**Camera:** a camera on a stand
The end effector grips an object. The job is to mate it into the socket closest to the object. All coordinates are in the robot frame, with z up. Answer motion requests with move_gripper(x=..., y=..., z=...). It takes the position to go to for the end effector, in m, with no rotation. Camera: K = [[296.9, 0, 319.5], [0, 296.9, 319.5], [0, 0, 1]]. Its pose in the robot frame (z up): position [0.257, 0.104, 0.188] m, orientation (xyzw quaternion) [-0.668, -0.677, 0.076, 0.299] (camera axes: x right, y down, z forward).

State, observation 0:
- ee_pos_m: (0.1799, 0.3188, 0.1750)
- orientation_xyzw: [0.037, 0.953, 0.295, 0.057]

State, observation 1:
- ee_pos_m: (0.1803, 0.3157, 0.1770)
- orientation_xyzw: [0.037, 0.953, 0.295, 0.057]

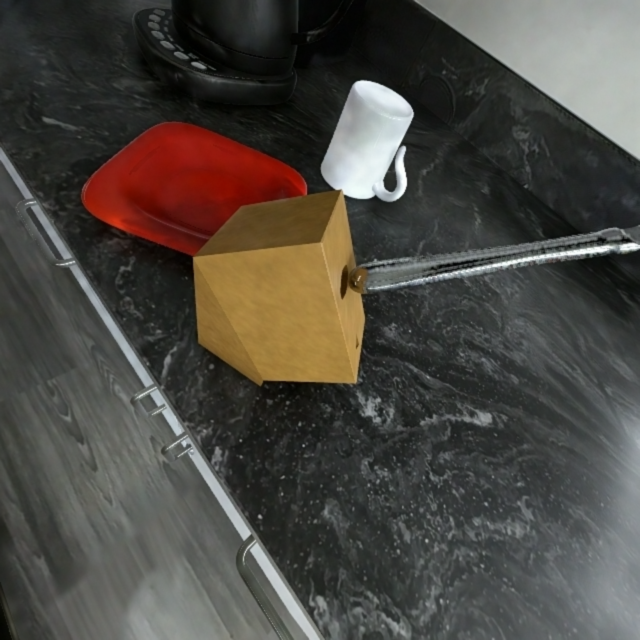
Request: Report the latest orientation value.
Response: [0.037, 0.953, 0.295, 0.057]
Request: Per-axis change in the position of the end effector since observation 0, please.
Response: (0.0004, -0.0031, 0.0020)
